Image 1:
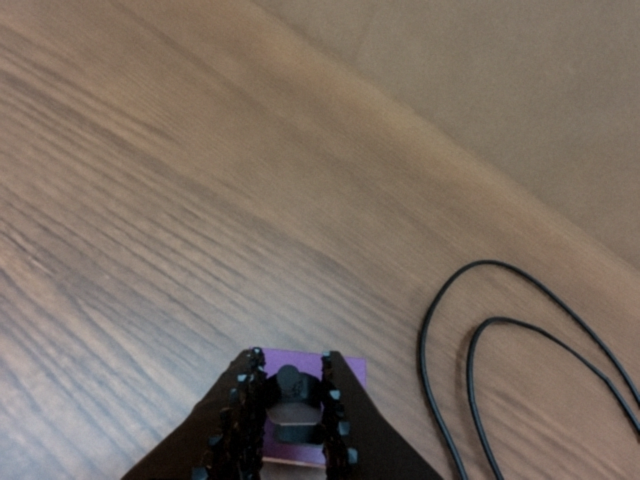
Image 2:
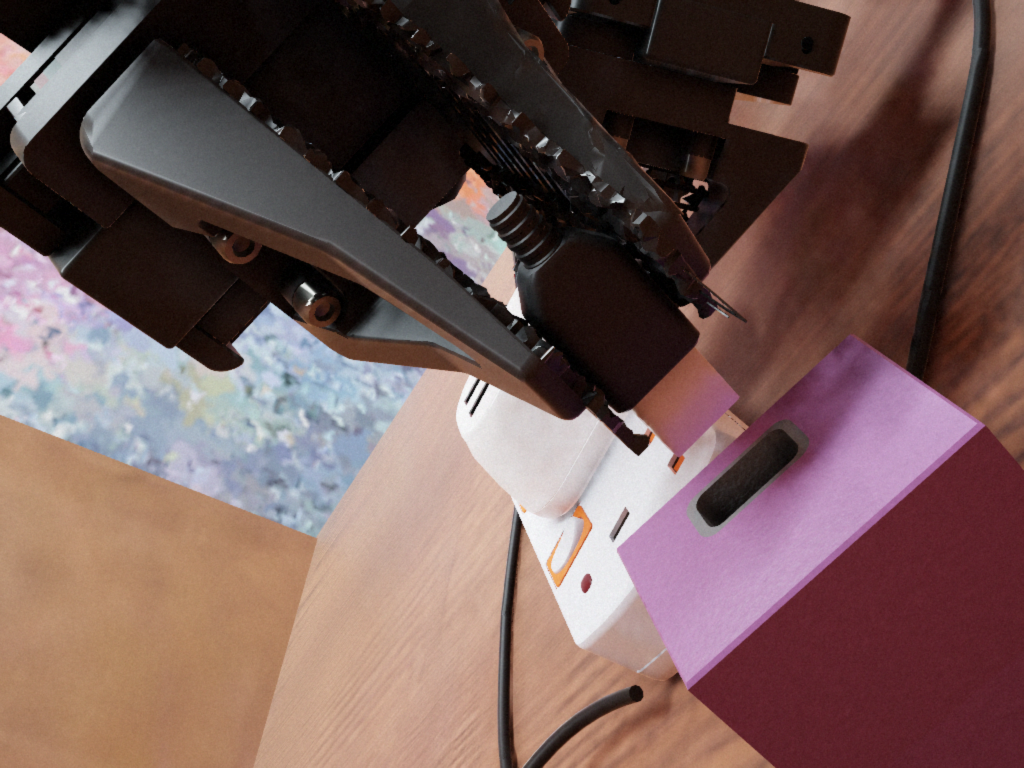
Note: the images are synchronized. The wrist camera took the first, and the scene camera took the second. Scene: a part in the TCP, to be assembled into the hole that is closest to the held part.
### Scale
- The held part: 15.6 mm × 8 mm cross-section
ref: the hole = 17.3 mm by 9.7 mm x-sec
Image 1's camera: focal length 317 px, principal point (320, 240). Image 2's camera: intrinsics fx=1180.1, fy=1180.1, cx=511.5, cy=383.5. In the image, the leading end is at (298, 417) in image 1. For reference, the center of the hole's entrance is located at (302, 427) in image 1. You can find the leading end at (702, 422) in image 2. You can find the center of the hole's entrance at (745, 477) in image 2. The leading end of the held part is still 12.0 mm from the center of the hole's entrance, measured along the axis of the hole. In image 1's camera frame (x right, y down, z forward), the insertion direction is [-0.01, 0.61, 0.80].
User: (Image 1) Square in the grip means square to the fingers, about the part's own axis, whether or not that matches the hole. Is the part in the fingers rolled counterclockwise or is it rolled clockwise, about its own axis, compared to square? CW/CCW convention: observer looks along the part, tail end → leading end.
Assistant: clockwise
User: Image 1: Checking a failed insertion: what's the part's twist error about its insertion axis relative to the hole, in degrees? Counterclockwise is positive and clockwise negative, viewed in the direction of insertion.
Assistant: 7°
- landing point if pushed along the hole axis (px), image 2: (755, 475)
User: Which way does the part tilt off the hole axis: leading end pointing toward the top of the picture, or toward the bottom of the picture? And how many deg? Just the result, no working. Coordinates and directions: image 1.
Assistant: 3° down
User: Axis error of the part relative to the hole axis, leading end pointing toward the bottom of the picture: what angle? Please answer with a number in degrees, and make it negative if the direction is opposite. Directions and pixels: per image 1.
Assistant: 3
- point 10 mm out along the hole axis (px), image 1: (301, 423)
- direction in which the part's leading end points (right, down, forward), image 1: [0.01, 0.65, 0.76]
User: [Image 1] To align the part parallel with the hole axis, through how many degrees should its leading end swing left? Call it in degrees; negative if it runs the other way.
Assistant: 1
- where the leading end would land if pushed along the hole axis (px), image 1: (299, 422)
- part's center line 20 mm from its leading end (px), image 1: (294, 401)
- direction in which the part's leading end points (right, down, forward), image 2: [0.65, 0.64, 0.40]
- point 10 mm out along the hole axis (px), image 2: (703, 433)
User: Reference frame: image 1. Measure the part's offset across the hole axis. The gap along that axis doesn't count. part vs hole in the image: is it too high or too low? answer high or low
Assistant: high
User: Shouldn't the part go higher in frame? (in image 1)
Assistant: No
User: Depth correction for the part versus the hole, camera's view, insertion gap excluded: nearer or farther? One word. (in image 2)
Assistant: farther
